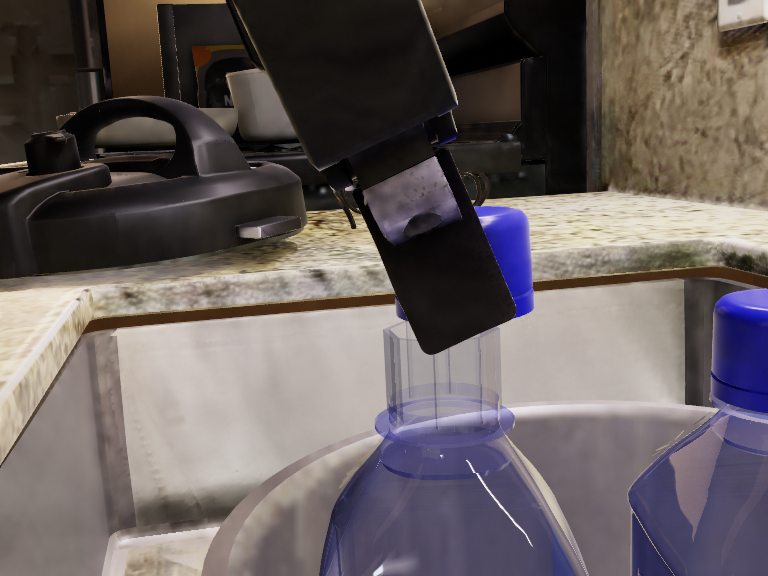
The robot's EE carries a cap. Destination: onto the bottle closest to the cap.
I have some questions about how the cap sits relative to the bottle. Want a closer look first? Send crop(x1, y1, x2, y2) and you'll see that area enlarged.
crop(320, 190, 590, 460)
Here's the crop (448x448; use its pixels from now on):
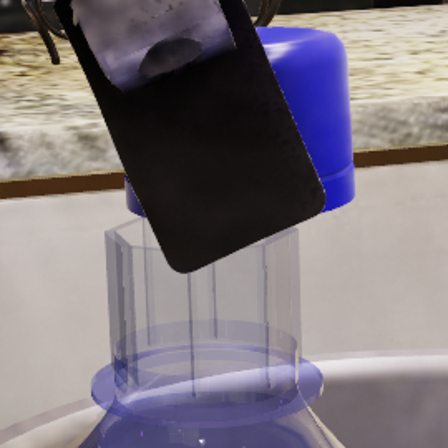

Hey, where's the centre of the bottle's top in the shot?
(200, 230)

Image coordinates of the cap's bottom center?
(239, 198)

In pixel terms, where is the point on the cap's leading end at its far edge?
(237, 176)

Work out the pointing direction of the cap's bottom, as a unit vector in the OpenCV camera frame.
[0.07, 0.98, 0.18]

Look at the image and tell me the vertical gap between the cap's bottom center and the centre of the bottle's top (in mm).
3

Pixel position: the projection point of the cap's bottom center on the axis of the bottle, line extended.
(199, 208)

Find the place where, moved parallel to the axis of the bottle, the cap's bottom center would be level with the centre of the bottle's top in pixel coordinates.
(240, 219)

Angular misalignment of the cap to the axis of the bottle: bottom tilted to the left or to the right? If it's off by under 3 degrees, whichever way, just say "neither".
neither

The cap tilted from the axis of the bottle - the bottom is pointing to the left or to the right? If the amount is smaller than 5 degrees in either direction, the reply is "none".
none

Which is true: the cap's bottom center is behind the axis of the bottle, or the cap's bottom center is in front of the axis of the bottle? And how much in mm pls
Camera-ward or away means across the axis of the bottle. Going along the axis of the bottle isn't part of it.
6 mm behind
